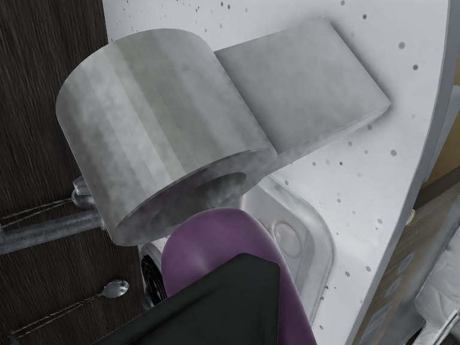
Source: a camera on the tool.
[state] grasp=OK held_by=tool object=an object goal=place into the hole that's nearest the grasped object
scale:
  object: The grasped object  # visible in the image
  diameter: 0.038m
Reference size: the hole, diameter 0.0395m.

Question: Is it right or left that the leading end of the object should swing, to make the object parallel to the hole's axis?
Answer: left

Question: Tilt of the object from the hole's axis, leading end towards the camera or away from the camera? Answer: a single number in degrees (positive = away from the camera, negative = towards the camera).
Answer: +1

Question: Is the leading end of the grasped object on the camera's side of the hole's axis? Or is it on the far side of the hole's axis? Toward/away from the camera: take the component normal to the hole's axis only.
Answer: camera's side

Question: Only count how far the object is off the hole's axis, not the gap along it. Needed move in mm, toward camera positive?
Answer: -10 mm

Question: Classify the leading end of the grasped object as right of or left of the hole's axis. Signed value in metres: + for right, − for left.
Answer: -0.003
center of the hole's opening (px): (200, 201)
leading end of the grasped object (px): (196, 213)
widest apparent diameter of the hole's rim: 109 px
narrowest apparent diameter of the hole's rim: 26 px
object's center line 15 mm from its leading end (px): (215, 254)
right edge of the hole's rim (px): (246, 176)
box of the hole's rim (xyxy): [150, 172, 246, 229]
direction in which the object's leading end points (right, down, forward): [-0.45, -0.85, 0.29]
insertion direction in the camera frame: [-0.48, -0.83, 0.27]
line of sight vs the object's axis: 76°
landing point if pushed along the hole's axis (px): (188, 200)
